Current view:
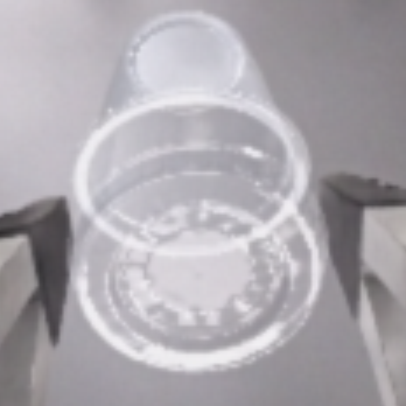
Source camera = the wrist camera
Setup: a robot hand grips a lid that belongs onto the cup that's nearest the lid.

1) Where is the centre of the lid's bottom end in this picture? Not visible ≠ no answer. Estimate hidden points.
(198, 256)
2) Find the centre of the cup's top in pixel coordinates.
(191, 182)
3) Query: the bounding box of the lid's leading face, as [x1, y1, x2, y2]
[67, 140, 328, 355]
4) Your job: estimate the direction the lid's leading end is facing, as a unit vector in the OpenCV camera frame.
[-0.06, -0.58, 0.81]
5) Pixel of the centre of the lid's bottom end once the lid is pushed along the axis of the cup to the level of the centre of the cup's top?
(195, 209)
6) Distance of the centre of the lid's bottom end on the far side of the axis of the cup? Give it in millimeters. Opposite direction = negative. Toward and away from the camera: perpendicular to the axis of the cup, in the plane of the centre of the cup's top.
+7.1
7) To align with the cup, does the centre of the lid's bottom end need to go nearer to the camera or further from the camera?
Nearer
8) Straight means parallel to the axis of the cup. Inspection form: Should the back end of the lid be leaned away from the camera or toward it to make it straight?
The back end should be leaned 15° away from the camera.
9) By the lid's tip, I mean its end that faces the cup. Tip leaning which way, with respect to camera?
Away from the camera.
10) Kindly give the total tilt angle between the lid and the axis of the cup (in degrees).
15°
